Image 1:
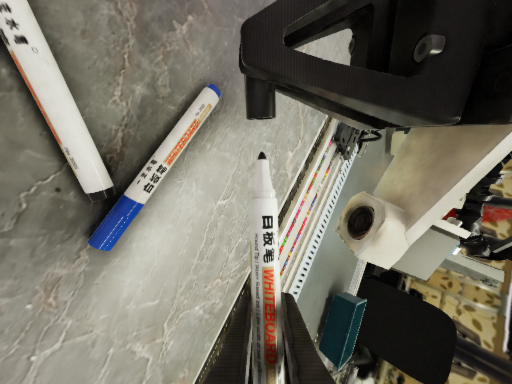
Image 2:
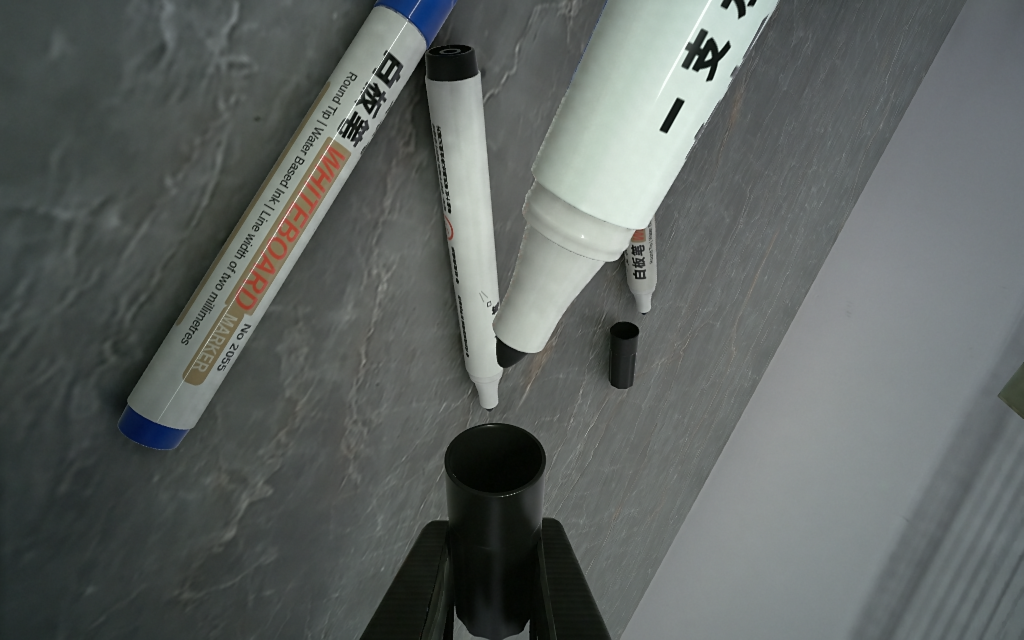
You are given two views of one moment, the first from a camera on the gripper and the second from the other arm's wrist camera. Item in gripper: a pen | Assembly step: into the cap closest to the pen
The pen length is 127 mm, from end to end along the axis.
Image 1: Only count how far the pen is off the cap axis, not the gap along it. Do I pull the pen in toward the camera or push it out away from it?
Push it out away from the camera, 0.8 mm.

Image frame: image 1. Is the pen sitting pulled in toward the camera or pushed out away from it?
Pulled in toward the camera, 0.8 mm.

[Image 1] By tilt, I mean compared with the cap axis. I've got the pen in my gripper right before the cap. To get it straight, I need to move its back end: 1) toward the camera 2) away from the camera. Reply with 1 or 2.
2

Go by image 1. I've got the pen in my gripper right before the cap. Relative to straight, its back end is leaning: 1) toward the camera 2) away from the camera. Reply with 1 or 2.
1
